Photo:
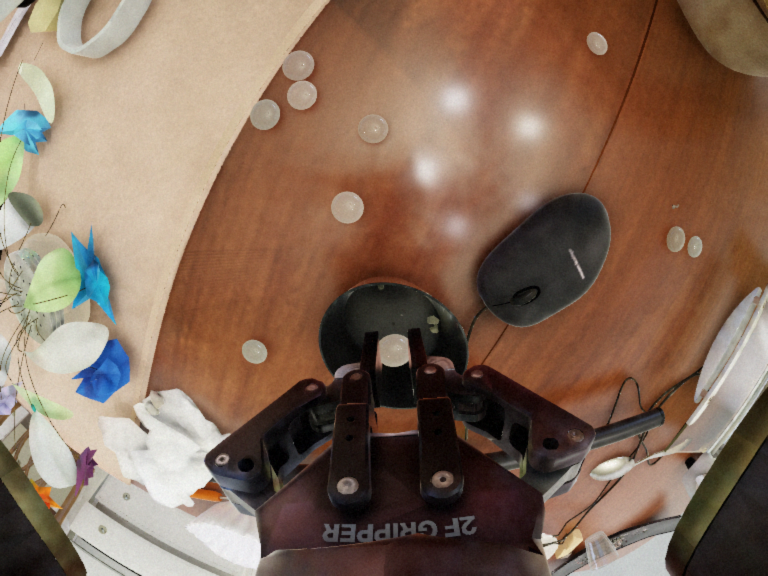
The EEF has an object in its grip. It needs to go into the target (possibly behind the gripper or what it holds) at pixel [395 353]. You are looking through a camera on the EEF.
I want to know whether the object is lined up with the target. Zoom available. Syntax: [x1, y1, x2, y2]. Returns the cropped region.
[230, 180, 530, 480]
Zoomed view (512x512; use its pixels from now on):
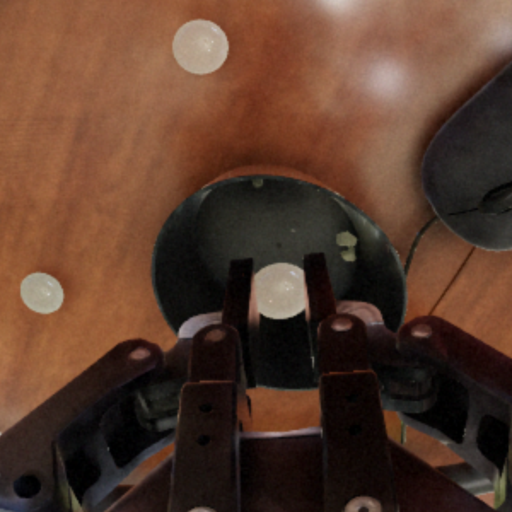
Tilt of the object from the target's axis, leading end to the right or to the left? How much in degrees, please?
0°
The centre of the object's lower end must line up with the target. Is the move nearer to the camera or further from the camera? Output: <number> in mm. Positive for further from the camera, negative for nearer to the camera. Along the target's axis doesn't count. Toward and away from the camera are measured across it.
10.0
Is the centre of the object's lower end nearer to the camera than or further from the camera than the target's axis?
nearer
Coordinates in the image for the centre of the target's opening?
(281,296)
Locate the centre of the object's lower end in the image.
(280,283)
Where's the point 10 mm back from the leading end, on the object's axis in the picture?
(281,303)
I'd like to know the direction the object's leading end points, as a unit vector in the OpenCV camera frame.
[-0.01, -0.45, 0.89]
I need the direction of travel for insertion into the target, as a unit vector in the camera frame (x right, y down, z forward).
[0.00, -0.36, 0.93]
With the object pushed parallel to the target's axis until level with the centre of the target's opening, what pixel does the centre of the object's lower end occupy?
(279,270)
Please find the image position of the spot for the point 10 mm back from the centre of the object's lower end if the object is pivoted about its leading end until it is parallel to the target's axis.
(281,300)
